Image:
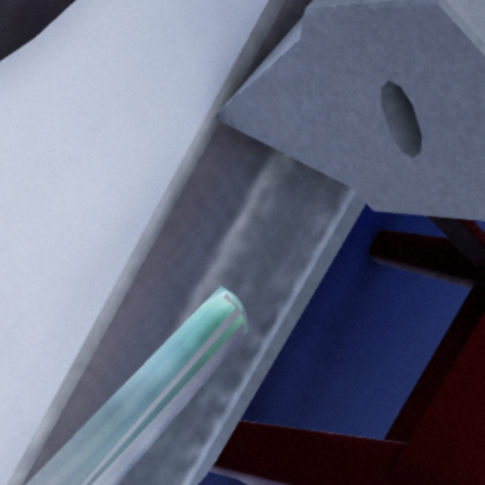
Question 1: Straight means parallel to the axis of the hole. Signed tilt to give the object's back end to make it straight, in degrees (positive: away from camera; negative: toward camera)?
-4°
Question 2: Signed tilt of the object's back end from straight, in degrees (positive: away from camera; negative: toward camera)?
+4°
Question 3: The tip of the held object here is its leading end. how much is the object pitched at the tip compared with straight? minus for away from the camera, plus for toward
+4°
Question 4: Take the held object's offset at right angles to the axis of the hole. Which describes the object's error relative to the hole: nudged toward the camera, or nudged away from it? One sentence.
It's nudged toward the camera.
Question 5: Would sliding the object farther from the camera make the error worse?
No
